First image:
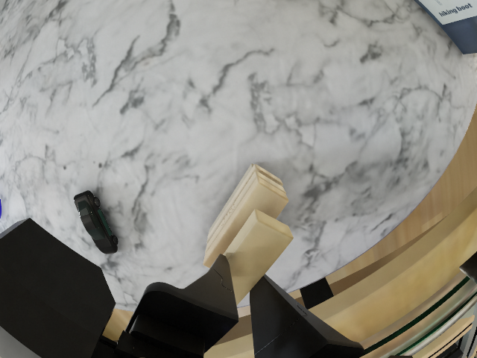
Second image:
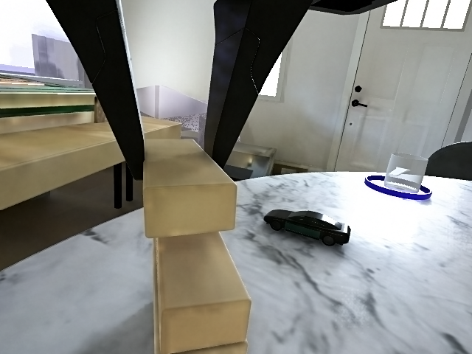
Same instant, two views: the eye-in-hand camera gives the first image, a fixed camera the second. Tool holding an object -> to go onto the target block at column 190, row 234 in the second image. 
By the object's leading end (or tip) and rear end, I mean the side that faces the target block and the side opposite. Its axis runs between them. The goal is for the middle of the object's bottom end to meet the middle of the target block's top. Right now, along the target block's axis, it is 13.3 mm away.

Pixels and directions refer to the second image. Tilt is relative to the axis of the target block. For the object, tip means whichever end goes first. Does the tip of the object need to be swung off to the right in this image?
No.

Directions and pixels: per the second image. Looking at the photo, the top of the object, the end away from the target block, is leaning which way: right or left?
left

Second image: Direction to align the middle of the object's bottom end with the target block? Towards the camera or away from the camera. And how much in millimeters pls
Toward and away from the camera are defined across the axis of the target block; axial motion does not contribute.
Towards, 11.4 mm

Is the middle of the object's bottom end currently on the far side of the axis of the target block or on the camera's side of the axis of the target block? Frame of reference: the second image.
Far side

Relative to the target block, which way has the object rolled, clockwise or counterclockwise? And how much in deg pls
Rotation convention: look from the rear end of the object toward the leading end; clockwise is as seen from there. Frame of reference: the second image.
Counterclockwise, 1 deg

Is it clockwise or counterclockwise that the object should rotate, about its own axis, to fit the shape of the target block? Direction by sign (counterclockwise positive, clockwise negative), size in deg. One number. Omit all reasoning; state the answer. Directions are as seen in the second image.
-1
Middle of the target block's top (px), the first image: [243, 235]
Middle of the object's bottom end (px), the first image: [239, 262]
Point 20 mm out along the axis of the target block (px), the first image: [243, 252]
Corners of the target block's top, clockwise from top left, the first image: [258, 181], [290, 200], [230, 279], [201, 265]
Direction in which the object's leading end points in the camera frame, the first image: [-0.03, -0.30, 0.95]
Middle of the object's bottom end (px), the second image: [177, 189]
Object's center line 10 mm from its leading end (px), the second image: [177, 165]
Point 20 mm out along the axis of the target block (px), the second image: [193, 183]
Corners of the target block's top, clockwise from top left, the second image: [155, 198], [204, 197], [254, 300], [160, 312]
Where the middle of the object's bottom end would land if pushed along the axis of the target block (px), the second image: [176, 220]
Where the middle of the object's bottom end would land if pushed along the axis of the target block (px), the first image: [239, 251]
